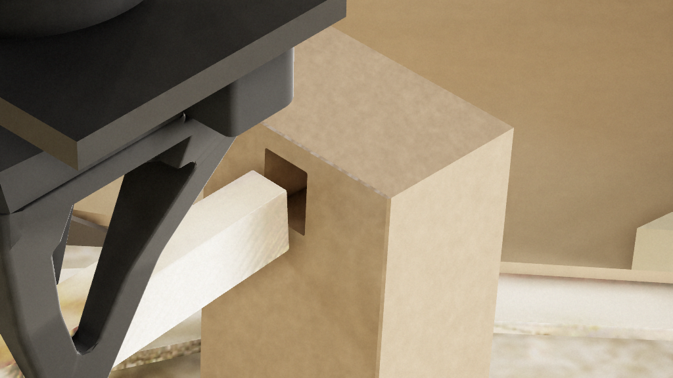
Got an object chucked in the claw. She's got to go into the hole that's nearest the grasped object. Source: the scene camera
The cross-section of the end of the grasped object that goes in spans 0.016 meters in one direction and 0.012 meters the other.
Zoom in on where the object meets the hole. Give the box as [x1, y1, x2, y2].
[140, 100, 380, 340]
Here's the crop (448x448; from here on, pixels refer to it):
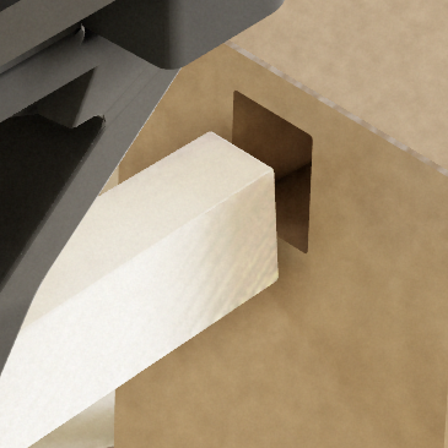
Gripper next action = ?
Swing the object's tail end 2° up in the image, pivoting on its leading end. Twist it 3° clockwise, as seen from its tail end. Move the object 2 mm up in the image and 5 mm toward the camera. Then slide it straight in.
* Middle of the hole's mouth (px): (270, 172)
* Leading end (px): (247, 203)
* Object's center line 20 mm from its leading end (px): (122, 279)
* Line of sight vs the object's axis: 56°
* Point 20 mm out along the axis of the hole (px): (144, 242)
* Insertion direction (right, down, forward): [0.70, -0.39, 0.60]
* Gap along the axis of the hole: 1 mm
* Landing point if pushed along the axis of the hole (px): (256, 198)
